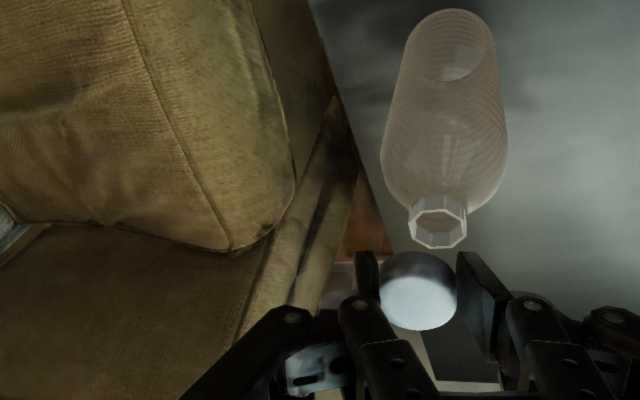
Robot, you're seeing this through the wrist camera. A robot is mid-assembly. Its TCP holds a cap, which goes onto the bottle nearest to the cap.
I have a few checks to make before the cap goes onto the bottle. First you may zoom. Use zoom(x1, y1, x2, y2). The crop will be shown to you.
zoom(340, 180, 510, 350)
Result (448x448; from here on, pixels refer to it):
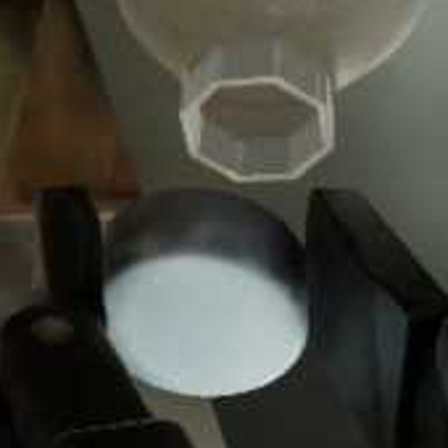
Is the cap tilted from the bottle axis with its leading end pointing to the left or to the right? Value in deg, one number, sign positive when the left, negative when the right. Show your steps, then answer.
Leading end at (199, 263)
10 mm back along its center line: (196, 313)
If it were straight, that would be at (195, 318)
The difference has a component of 0.8 px to the right
At about 7.3 px/mm, that's 0.8 / 7.3 = 0.1 mm
Its rear end leans asin(0.1 / 10) = 1° that way, so its leading end points to the left
Final answer: 1
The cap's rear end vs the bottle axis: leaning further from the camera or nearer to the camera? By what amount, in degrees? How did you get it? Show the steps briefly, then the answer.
Leading end at (199, 263)
10 mm back along its center line: (196, 313)
If it were straight, that would be at (195, 318)
The difference has a component of 5.0 px nearer to the camera
At about 4.38 px/mm, that's 5.0 / 4.38 = 1.1 mm
Its rear end leans asin(1.1 / 10) = 6° that way, so its leading end points further from the camera
Final answer: 6° nearer
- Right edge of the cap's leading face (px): (306, 274)
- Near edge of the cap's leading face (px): (203, 185)
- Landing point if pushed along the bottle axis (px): (210, 136)
